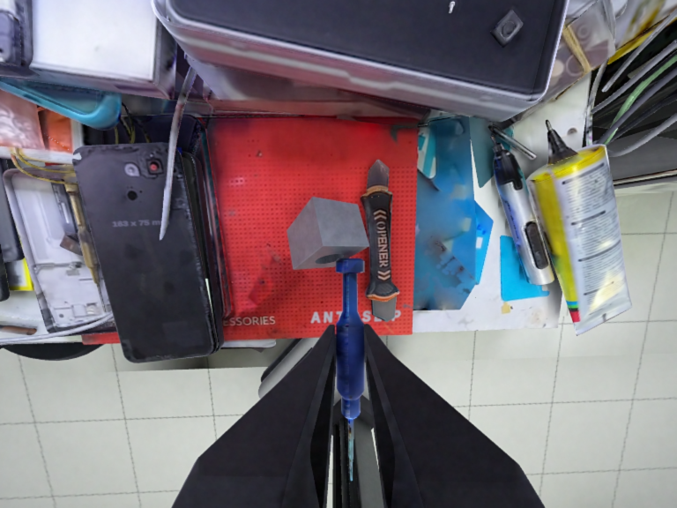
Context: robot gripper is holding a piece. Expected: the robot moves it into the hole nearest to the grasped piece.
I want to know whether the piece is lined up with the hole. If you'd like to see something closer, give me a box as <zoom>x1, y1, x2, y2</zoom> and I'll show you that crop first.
<zoom>280, 210, 450, 380</zoom>
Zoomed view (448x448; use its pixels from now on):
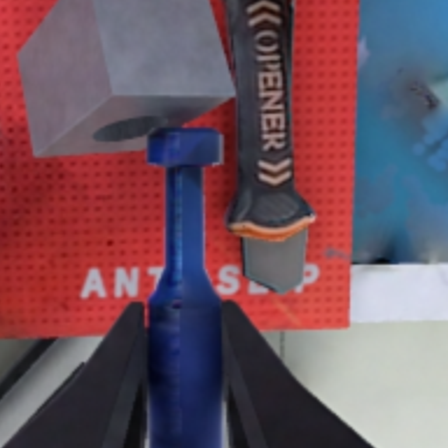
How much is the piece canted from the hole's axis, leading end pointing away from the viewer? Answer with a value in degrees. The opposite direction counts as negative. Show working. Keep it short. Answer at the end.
If it were straight, the piece would be seen about 76° from end-on
It's seen about 86° from end-on
Its back end leans 86 - 76 = 10° away from the viewer, so its leading end points toward the viewer
Answer: -10
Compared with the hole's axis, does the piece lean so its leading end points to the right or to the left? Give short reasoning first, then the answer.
Leading end at (183, 129)
50 mm back along its center line: (185, 364)
If it were straight, that would be at (245, 372)
The difference has a component of 56.2 px to the left
At about 4.96 px/mm, that's 56.2 / 4.96 = 11.3 mm
Its back end leans asin(11.3 / 50) = 13° that way, so its leading end points to the right
Answer: right
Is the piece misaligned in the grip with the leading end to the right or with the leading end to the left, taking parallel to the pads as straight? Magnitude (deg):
2° right
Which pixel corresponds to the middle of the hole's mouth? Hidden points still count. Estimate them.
(130, 129)
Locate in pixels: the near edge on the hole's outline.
(125, 119)
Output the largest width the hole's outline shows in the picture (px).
77
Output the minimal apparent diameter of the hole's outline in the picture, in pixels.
20
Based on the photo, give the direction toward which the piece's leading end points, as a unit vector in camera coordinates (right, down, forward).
[0.00, -1.00, 0.09]
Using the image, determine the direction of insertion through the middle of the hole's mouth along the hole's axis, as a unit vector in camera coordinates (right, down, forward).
[-0.22, -0.93, 0.28]
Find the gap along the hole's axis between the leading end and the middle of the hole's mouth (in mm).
3.2
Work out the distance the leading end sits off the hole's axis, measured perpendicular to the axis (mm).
11.8
